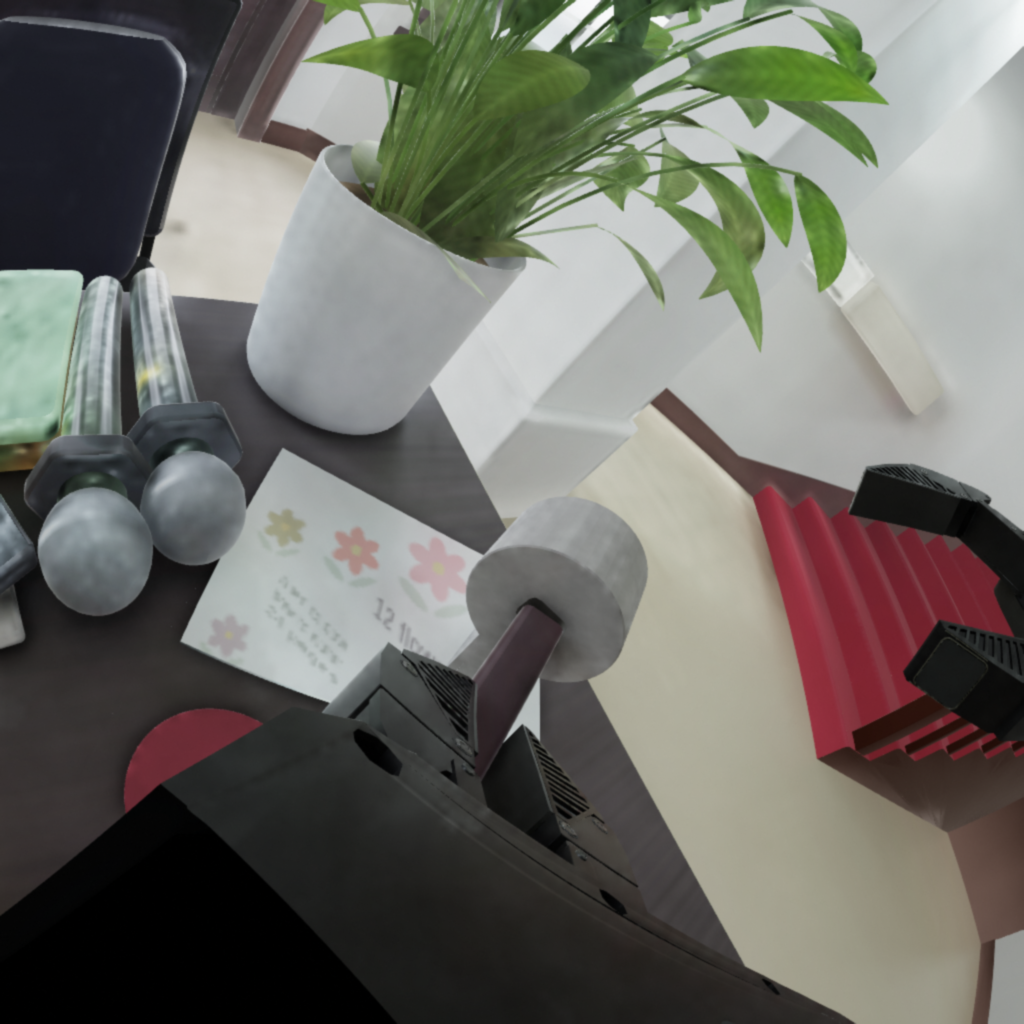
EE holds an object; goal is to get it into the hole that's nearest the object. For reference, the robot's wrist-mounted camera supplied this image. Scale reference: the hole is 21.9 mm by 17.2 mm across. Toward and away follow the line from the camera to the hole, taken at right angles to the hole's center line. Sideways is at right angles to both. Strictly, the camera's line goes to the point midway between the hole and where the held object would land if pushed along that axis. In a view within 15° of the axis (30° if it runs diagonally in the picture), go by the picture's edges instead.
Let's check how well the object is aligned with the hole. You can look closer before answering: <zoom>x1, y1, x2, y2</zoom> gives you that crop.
<zoom>430, 570, 620, 760</zoom>
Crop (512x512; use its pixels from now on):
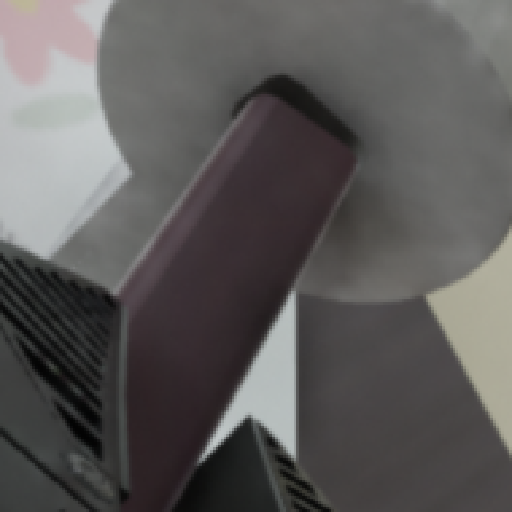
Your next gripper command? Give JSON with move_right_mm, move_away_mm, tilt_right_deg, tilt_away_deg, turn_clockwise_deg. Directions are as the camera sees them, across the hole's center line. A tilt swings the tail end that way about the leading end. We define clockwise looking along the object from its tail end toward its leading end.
{"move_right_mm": -0.2, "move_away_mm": 0.8, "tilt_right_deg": 0, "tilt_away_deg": 7, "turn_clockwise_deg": 11}
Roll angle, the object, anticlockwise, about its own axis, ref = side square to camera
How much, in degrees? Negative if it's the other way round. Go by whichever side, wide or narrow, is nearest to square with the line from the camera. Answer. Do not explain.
-6
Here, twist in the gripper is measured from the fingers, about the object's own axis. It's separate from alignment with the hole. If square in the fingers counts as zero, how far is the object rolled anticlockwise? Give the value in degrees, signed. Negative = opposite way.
9
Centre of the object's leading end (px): (289, 153)
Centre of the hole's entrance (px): (299, 135)
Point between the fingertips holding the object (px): (114, 441)
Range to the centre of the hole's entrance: 23.2 cm
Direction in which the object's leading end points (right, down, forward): [0.36, -0.34, 0.87]
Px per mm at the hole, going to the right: 6.0
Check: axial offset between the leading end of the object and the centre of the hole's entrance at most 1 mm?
No
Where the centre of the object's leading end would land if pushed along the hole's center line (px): (302, 133)
